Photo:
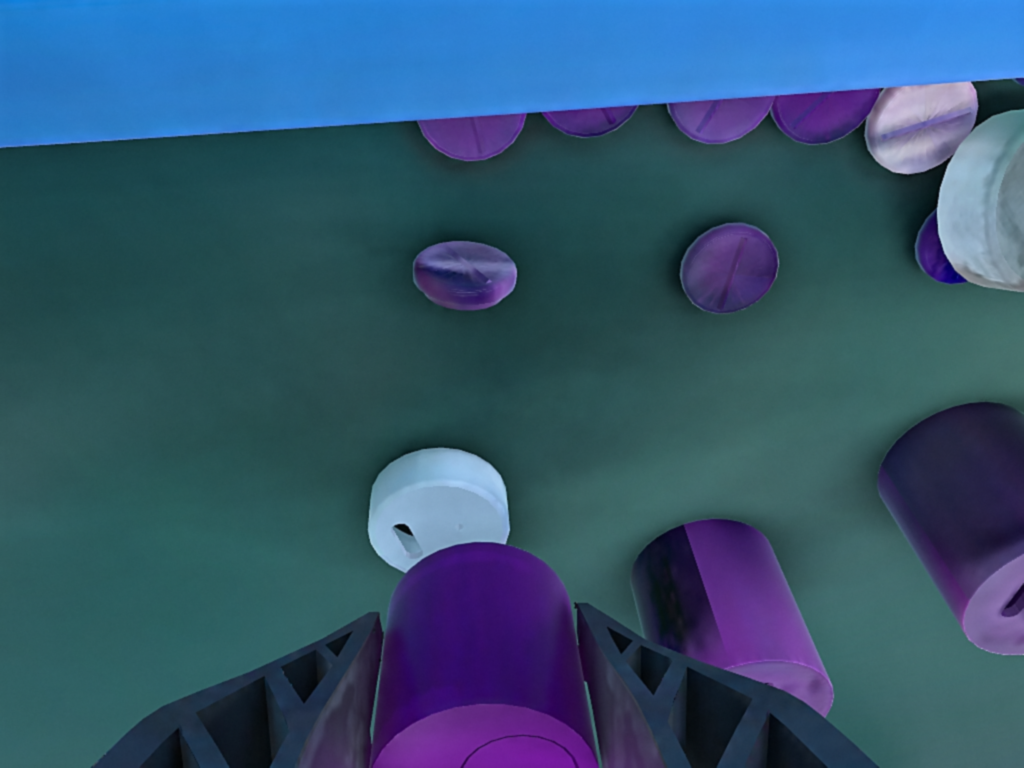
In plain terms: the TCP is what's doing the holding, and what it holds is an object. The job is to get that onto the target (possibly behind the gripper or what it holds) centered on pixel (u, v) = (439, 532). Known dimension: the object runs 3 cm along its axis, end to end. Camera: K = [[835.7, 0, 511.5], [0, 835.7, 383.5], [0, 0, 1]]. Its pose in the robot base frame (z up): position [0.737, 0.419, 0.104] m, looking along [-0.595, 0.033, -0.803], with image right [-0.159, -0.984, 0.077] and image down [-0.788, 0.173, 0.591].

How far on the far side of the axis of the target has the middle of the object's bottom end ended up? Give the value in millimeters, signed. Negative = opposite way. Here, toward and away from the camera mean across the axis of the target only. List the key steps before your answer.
Leading end at [479, 615], target at [439, 532]
Gap along the axis ≈ 15.1 mm
Pushed straight on, it lands at [475, 541]
Its miss has a component of 10.3 px further from the camera
Scale that way ≈ 4.28 px/mm
Offset = 10.3 / 4.28 = 2.4 mm
Answer: 2.4
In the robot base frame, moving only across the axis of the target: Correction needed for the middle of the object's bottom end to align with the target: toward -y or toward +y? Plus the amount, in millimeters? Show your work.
Move to the right ≈ -5.8 mm, along [-0.17, -0.98, 0.00]
Move further from the camera ≈ -2.4 mm, along [-0.98, 0.17, 0.00]
y: -5.8 × -0.98 + -2.4 × 0.17 = 5.3 mm
Answer: +y, 5.3 mm
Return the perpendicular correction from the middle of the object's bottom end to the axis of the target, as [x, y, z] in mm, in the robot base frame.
[3.4, 5.3, 0.0]
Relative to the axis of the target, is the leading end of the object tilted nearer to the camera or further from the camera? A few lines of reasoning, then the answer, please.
Leading end at [479, 615]
20 mm back along its center line: [482, 721]
If it were straight, that would be at [486, 740]
The difference has a component of 16.4 px nearer to the camera
At about 4.33 px/mm, that's 16.4 / 4.33 = 3.8 mm
Its rear end leans asin(3.8 / 20) = 11° that way, so its leading end points further from the camera
Answer: further
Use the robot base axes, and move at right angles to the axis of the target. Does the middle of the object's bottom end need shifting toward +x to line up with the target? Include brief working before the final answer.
Move to the right ≈ -5.8 mm, along [-0.17, -0.98, 0.00]
Move further from the camera ≈ -2.4 mm, along [-0.98, 0.17, 0.00]
x: -5.8 × -0.17 + -2.4 × -0.98 = 3.3 mm
Answer: yes
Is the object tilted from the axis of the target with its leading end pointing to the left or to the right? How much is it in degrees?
right, 1°
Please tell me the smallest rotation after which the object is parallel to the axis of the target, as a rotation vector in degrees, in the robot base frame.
[-1, -11, 0]
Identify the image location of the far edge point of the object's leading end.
[480, 684]
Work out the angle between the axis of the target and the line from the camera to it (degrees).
46°
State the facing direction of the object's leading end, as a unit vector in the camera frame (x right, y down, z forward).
[-0.05, -0.43, 0.90]
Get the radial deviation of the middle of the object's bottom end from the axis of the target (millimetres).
6.3 mm
